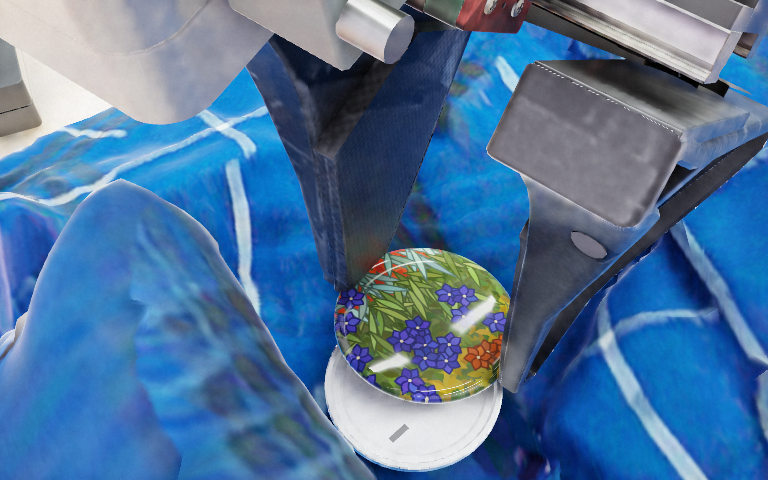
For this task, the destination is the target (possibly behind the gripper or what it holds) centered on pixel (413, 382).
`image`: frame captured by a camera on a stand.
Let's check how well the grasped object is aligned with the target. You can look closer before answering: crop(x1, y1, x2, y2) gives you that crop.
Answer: crop(230, 30, 680, 480)
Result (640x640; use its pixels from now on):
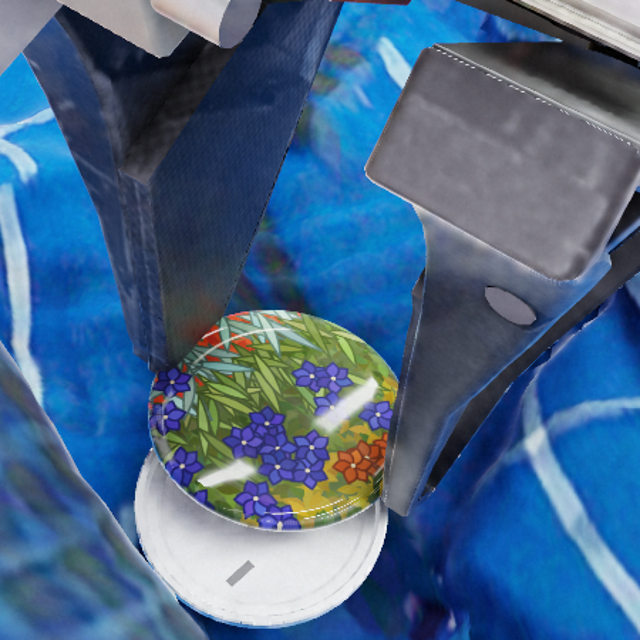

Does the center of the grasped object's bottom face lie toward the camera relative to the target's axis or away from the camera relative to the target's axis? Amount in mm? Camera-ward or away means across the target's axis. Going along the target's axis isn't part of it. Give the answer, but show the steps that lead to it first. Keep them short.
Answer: Leading end at (278, 419), target at (261, 501)
Gap along the axis ≈ 4.6 mm
Pushed straight on, it lands at (277, 431)
Its miss has a component of 70.6 px away from the camera
Scale that way ≈ 5.51 px/mm
Offset = 70.6 / 5.51 = 12.8 mm
Final answer: away, 12.8 mm

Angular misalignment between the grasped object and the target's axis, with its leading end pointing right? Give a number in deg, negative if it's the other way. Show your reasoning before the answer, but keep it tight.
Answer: Leading end at (278, 419)
10 mm back along its center line: (285, 383)
If it were straight, that would be at (280, 391)
The difference has a component of 4.1 px right
At about 6.26 px/mm, that's 4.1 / 6.26 = 0.7 mm
Its upper end leans asin(0.7 / 10) = 4° that way, so its leading end points left
Final answer: -4

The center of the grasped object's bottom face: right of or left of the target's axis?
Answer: right

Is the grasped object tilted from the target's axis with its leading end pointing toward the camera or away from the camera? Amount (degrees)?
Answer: toward, 9°

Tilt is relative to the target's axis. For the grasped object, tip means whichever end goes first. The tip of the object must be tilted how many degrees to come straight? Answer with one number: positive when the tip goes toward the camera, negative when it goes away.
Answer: -9°

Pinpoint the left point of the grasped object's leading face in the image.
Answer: (148, 405)

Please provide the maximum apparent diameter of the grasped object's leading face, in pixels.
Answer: 262 px

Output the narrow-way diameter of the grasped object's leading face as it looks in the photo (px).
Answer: 213 px

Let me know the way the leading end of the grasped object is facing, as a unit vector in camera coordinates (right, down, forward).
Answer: [-0.07, 0.63, 0.77]

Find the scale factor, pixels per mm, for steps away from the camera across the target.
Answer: 5.7

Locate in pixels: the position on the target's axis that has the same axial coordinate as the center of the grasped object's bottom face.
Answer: (262, 489)
